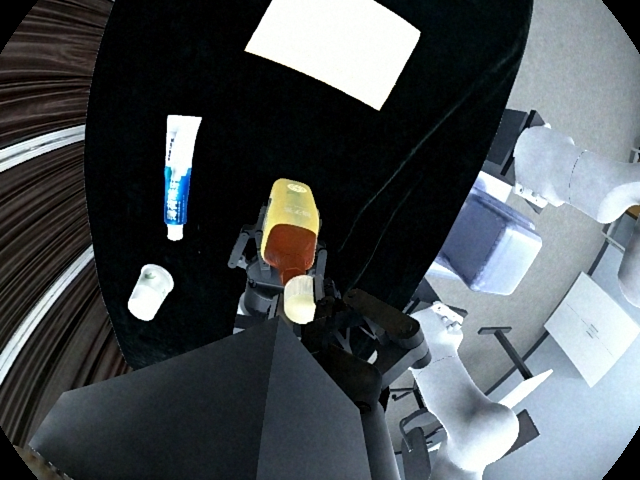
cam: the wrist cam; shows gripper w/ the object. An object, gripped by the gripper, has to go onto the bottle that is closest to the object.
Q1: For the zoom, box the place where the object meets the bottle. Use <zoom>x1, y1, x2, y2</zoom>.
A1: <zoom>260, 210, 360, 310</zoom>
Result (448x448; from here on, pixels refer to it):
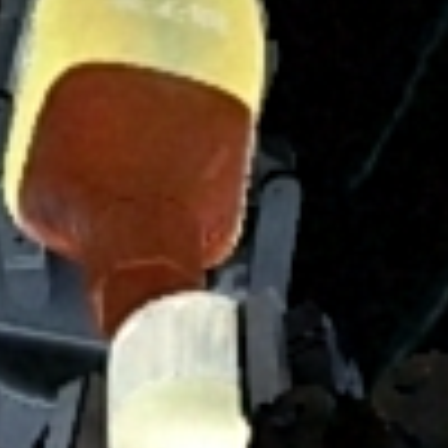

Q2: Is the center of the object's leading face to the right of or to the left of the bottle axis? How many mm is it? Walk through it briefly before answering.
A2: Leading end at x=196, y=360, bottle at x=149, y=306
Gap along the axis ≈ 17.0 mm
Pushed straight on, it lands at x=189, y=303
Its miss has a component of 40.6 px to the right
Scale that way ≈ 5.14 px/mm
Offset = 40.6 / 5.14 = 7.9 mm
Answer: Right, 7.9 mm

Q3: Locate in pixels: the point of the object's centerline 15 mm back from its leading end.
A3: x=198, y=410

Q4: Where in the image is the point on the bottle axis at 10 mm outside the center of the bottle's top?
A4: x=151, y=339

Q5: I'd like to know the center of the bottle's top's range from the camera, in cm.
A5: 22.3 cm

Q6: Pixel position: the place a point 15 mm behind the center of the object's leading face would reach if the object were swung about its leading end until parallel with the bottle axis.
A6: x=203, y=416
